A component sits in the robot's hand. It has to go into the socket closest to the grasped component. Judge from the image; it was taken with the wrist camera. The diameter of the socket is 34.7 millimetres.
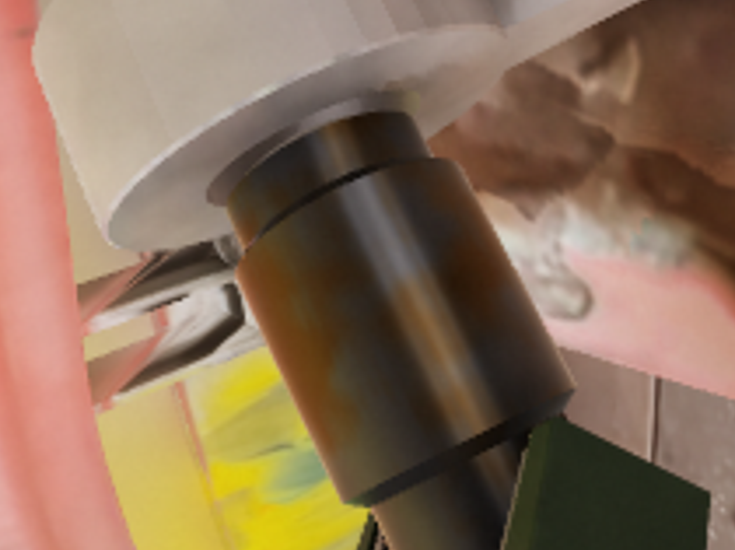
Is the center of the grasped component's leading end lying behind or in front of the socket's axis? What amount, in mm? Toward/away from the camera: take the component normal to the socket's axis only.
6.6 mm in front
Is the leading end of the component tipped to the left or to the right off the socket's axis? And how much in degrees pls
1° left
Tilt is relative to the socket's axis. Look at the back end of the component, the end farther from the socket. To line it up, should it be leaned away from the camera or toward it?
Away
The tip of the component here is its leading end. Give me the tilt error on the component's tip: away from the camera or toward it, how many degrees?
Away from the camera, 7°
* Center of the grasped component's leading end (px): [316, 158]
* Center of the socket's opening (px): [314, 150]
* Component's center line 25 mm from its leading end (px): [396, 317]
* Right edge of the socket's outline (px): [421, 99]
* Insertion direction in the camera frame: [-0.43, -0.90, 0.09]
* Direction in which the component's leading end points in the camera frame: [-0.44, -0.88, 0.21]
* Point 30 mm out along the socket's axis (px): [404, 336]
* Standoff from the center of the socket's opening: 2.8 mm
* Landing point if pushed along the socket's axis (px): [307, 140]
